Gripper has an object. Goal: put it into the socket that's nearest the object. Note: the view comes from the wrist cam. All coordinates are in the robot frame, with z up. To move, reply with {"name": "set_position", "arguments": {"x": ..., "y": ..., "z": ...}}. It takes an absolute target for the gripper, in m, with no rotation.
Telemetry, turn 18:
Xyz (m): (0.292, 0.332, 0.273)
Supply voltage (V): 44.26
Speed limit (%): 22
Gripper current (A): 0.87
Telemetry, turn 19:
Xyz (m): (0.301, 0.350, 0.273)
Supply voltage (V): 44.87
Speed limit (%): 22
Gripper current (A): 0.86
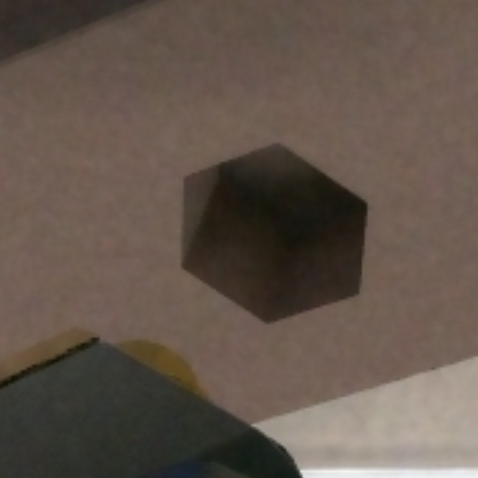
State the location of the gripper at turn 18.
(0.292, 0.332, 0.273)

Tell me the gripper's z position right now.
0.273
